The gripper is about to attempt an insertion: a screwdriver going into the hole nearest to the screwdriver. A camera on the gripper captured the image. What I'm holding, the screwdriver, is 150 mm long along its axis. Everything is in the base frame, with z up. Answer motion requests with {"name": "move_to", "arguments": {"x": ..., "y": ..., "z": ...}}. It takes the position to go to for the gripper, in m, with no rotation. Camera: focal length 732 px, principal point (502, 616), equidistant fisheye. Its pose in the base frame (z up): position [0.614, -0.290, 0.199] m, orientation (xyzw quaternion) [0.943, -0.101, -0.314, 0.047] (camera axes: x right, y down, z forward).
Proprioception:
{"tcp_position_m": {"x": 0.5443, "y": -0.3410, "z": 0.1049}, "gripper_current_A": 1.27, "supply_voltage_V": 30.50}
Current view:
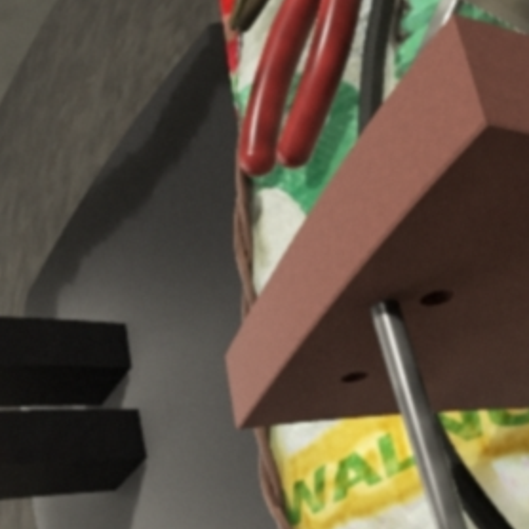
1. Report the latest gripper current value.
1.27 A
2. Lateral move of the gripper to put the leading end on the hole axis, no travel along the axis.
{"name": "move_to", "arguments": {"x": 0.5492, "y": -0.3410, "z": 0.0966}}
